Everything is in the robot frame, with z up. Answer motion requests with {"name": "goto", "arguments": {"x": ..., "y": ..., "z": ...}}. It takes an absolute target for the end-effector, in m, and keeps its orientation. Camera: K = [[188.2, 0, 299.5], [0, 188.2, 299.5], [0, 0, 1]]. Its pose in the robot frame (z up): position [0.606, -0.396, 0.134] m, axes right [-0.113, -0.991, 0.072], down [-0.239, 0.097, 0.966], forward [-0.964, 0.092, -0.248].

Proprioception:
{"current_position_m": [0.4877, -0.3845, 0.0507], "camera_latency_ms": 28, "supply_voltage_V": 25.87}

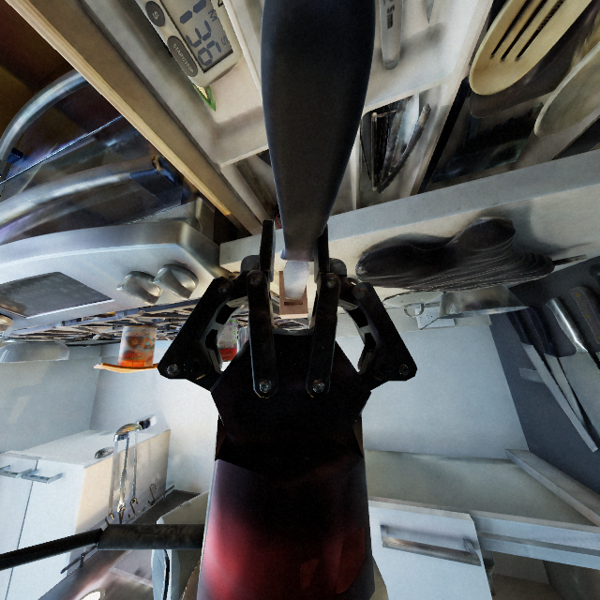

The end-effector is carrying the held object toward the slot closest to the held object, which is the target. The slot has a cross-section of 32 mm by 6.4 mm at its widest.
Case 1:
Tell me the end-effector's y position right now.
-0.3845
